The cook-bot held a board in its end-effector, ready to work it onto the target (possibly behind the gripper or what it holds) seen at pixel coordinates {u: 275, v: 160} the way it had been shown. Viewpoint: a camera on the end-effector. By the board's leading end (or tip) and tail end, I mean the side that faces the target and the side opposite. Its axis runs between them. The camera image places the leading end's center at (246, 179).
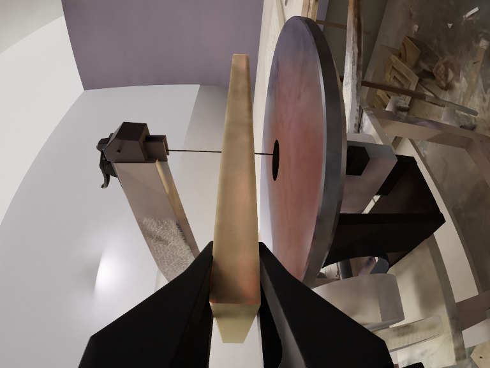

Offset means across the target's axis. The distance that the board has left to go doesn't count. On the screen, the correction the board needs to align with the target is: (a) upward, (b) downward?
(a) upward

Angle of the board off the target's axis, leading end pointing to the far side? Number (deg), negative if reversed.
0

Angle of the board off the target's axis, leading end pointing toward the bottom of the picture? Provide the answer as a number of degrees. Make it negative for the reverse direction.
-1

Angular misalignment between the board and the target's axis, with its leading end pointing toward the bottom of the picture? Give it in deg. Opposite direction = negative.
-1

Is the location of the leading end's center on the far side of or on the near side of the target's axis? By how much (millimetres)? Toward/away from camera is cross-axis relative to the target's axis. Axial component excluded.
Hard to tell from this view: probably between 9.0 mm to the near side and 13.0 mm to the far side. I'd look again from closer, or from another side.
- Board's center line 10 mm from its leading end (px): (235, 178)
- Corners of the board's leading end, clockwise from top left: (249, 54), (260, 301), (243, 346), (243, 149)
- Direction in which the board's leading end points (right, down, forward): [1.00, 0.03, 0.04]
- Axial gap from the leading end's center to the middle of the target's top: 24.3 mm
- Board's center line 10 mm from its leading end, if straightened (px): (235, 178)
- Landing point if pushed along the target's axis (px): (275, 180)
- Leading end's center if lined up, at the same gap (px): (247, 158)
